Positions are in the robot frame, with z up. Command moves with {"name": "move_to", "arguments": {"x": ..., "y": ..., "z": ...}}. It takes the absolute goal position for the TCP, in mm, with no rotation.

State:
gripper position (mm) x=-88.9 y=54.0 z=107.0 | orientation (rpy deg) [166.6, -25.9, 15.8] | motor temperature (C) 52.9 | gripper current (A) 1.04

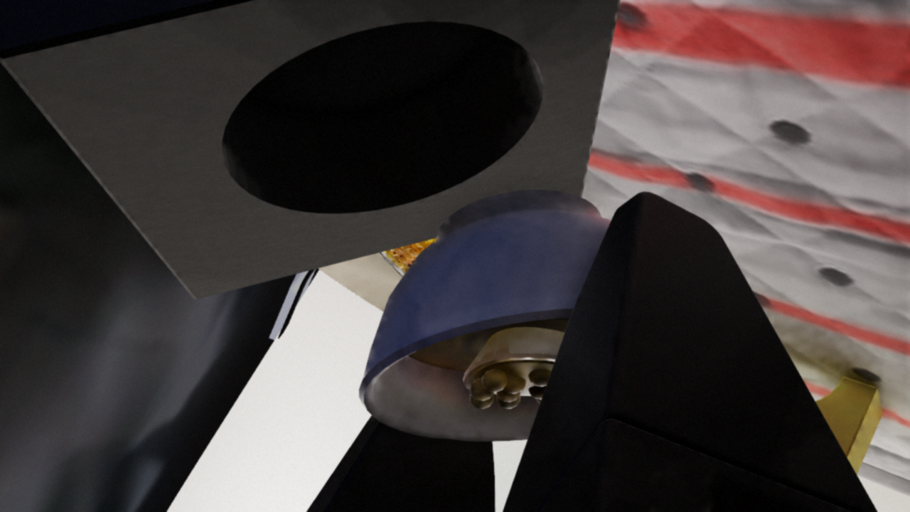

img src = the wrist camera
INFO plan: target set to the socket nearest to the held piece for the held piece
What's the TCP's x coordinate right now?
-88.9
